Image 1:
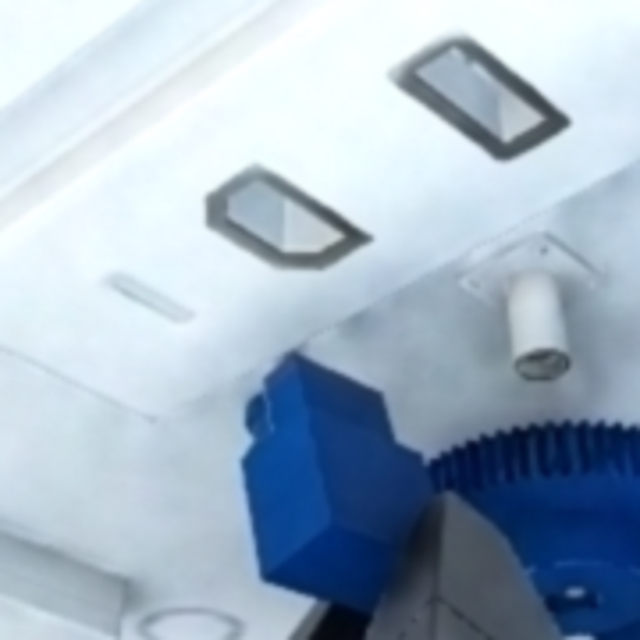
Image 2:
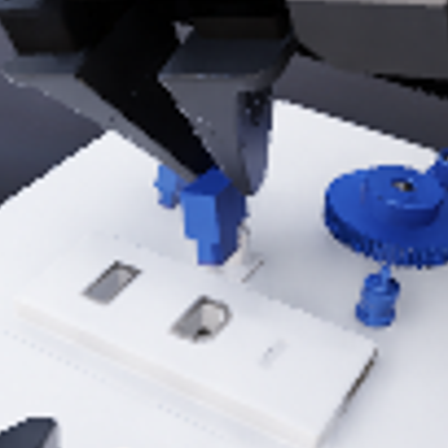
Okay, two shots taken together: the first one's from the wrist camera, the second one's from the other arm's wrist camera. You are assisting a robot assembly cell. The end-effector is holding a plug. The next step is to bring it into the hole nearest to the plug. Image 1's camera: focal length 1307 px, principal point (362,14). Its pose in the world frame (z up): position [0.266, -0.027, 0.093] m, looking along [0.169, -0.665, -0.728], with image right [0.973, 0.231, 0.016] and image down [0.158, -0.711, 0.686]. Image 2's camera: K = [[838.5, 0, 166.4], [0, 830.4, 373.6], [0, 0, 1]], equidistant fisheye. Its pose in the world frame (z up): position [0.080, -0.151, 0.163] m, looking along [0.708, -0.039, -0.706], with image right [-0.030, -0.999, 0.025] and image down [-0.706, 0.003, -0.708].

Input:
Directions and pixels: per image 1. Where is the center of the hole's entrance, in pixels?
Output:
(279,225)
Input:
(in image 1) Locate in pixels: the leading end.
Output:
(318,390)
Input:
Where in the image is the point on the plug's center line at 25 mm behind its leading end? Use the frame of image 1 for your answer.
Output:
(358,562)
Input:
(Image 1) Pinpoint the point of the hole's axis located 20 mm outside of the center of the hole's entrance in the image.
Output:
(274,348)
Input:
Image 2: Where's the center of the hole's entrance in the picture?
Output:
(203,320)
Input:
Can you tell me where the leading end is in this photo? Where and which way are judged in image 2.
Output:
(221,255)
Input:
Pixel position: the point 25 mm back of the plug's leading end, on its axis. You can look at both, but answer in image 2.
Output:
(212,185)
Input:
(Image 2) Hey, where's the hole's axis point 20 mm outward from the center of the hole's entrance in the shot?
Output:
(206,274)
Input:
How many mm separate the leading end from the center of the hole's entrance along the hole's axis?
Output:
22.4 mm
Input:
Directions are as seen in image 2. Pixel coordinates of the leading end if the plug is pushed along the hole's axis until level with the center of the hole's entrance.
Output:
(216,307)
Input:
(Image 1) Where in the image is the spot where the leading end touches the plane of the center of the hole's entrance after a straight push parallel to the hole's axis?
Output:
(320,252)
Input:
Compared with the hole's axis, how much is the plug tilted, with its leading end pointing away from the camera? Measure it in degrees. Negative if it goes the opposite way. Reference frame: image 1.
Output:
7
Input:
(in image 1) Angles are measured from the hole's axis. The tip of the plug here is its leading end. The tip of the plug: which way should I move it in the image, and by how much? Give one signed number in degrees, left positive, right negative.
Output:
-11°
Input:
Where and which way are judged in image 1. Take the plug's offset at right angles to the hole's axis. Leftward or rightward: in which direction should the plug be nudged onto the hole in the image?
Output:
Leftward
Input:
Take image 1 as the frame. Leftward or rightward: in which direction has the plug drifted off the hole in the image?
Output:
Rightward
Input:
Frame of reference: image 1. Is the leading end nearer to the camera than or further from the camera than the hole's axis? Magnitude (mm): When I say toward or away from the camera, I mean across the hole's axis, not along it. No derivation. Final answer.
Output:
Further, 6.1 mm
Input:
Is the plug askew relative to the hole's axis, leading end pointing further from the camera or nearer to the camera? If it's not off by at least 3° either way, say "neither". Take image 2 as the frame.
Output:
Nearer
